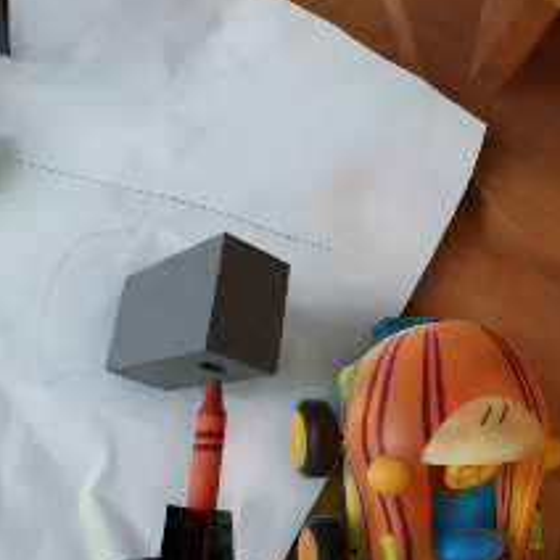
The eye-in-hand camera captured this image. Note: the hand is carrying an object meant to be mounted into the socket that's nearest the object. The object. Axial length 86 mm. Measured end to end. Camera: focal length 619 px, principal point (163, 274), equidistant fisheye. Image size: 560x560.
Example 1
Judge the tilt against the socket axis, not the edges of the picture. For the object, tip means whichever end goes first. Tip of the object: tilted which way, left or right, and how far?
4° to the left
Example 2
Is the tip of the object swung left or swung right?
It's swung left.
